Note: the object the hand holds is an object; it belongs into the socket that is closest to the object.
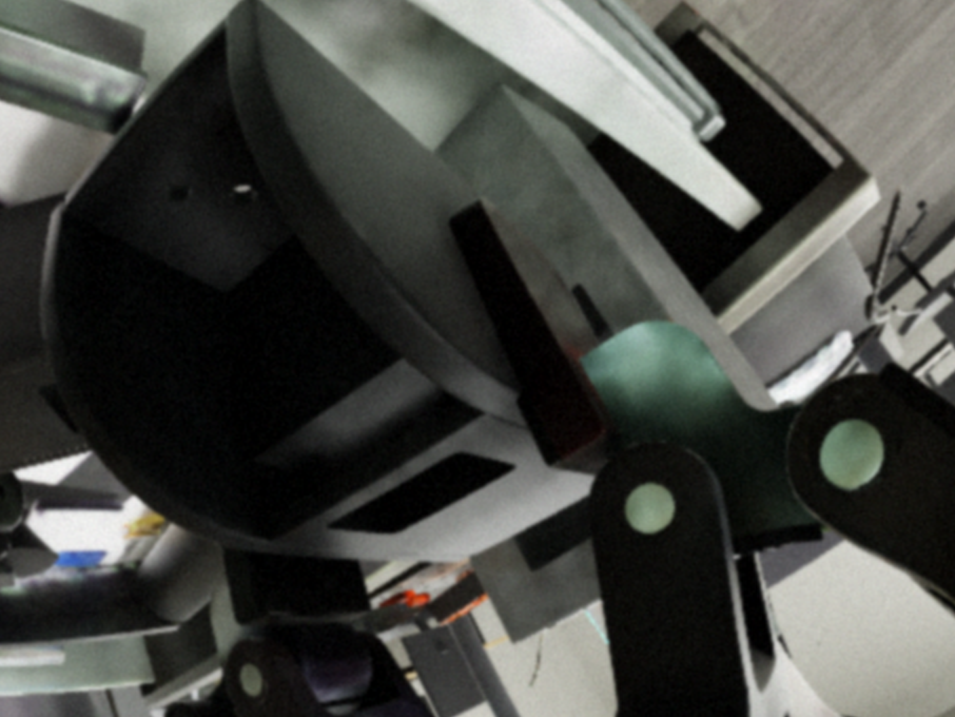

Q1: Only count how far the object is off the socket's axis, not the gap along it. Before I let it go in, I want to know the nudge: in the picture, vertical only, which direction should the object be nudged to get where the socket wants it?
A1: Down

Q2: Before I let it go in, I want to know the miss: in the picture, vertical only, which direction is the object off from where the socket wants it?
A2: Up

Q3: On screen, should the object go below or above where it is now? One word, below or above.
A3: below

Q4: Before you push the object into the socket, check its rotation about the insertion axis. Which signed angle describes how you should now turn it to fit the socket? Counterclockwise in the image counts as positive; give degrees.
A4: +2°

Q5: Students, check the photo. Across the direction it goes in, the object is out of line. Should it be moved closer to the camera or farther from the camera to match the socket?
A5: Farther

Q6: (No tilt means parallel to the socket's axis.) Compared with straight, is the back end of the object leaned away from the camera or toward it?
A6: Toward the camera

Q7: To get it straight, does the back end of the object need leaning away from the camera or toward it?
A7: Away from the camera

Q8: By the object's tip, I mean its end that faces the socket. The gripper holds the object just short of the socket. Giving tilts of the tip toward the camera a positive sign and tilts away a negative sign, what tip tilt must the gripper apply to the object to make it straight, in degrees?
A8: +8°

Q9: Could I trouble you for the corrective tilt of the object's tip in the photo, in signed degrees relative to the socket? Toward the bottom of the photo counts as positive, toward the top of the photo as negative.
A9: -11°

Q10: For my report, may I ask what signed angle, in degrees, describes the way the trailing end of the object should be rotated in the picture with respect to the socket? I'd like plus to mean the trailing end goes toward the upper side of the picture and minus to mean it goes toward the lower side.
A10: -11°

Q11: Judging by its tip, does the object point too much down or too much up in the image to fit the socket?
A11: down
